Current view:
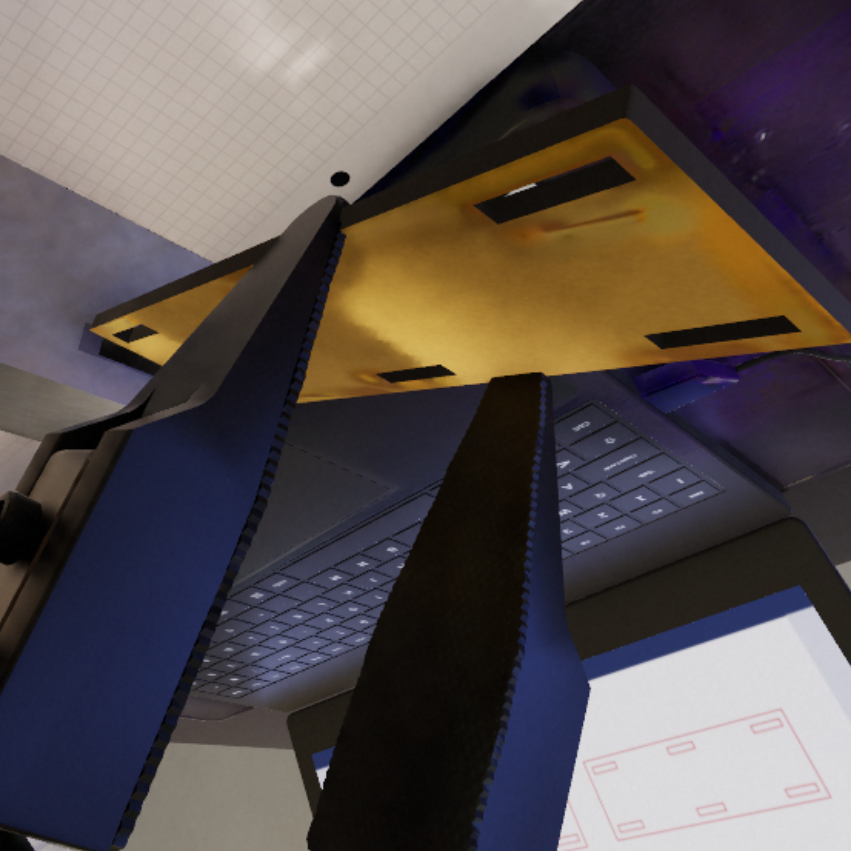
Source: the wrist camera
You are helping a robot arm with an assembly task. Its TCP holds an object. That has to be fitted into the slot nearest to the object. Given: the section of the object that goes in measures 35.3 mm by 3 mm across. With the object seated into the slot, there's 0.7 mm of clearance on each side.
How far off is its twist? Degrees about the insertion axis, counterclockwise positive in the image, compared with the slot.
-6.5
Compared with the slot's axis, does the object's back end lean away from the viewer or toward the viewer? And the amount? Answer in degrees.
Toward, 6.9°
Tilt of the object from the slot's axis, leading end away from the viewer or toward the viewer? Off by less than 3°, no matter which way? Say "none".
Away
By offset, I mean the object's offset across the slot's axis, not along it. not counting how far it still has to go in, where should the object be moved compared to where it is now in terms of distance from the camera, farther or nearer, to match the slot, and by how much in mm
farther, 5.0 mm
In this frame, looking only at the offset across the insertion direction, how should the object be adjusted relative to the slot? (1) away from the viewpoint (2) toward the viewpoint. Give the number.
1
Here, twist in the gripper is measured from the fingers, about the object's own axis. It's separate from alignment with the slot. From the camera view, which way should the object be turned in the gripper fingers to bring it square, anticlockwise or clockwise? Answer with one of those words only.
clockwise
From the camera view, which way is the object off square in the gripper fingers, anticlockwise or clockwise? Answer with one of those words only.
anticlockwise
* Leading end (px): (175, 364)
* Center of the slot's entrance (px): (183, 375)
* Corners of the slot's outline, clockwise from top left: (104, 332), (256, 393), (252, 413), (98, 354)
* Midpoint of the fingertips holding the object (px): (435, 289)
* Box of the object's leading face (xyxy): [88, 315, 252, 408]
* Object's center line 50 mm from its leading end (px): (342, 324)
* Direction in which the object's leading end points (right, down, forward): [-0.56, 0.15, 0.81]
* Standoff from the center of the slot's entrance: 5.7 mm
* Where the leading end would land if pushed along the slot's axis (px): (159, 368)
